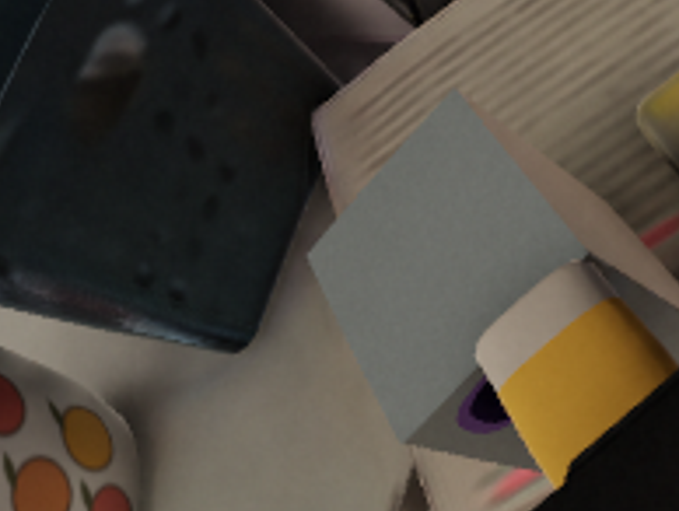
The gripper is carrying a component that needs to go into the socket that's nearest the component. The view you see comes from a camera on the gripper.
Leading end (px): (530, 305)
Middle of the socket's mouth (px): (539, 365)
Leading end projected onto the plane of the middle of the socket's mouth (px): (526, 299)
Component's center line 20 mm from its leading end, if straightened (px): (592, 390)
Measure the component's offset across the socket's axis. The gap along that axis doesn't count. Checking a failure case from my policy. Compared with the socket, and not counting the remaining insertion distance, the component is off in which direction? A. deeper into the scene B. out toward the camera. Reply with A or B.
B
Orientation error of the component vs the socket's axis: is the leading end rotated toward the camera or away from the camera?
Toward
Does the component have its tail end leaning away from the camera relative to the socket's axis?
Yes
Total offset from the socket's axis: 20.3 mm
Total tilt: 11°
